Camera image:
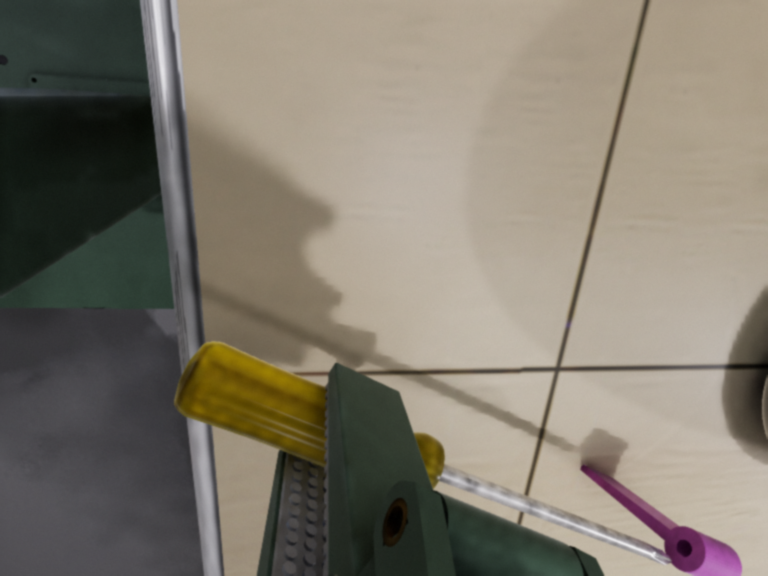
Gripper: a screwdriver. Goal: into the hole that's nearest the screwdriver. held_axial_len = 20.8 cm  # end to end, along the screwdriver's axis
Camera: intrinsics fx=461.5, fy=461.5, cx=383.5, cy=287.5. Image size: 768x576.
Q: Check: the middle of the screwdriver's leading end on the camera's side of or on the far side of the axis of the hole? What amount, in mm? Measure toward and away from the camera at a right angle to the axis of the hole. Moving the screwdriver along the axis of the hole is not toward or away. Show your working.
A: Leading end at (670, 560), hole at (684, 548)
Gap along the axis ≈ 0.6 mm
Pushed straight in, it lands at (671, 561)
Its miss has a component of 10.5 px away from the camera
Scale that way ≈ 2.54 px/mm
Offset = 10.5 / 2.54 = 4.1 mm
Answer: 4.1 mm to the far side
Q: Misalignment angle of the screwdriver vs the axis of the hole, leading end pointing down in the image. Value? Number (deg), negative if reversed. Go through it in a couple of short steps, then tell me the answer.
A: Leading end at (670, 560)
50 mm back along its center line: (586, 528)
If it were straight, that would be at (586, 527)
The difference has a component of 0.8 px down in the image
At about 2.77 px/mm, that's 0.8 / 2.77 = 0.3 mm
Its tail end leans asin(0.3 / 50) = 0° that way
Answer: 0
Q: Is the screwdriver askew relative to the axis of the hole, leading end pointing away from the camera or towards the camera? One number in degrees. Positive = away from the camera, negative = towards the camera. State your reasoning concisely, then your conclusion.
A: If it were straight, the screwdriver would be seen about 34° from end-on
It's seen about 33° from end-on
Its tail end leans 34 - 33 = 1° towards the camera, so its leading end points away from the camera
Answer: 1
